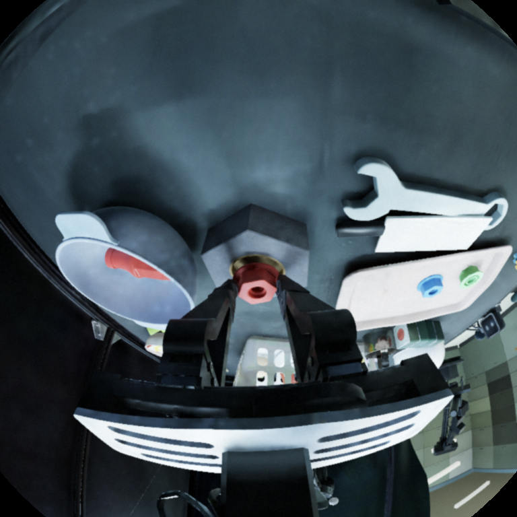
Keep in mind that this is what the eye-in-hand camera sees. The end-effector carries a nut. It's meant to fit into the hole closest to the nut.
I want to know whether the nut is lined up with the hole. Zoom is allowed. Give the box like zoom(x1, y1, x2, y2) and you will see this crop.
zoom(200, 230, 310, 340)
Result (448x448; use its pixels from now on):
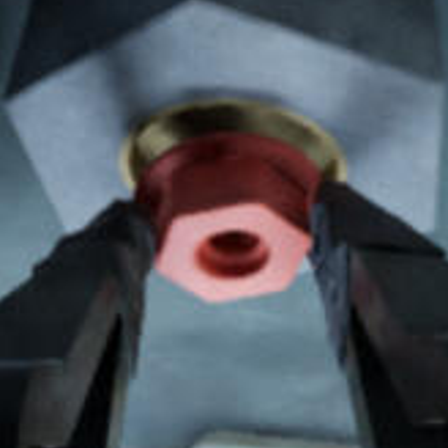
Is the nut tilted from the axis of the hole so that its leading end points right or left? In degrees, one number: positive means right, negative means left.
-6
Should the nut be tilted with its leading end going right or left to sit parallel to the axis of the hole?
right
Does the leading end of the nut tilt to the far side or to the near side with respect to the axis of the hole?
far side
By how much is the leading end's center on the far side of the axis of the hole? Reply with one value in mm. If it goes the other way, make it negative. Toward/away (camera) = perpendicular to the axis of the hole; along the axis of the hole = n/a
0.2
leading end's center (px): [229, 200]
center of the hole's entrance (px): [232, 173]
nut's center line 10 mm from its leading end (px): [232, 243]
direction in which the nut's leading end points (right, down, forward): [-0.05, -0.67, 0.74]
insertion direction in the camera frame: [0.06, -0.78, 0.63]
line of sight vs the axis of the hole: 55°
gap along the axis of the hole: 5.8 mm
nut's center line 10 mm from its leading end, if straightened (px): [225, 248]
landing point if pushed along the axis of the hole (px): [231, 173]
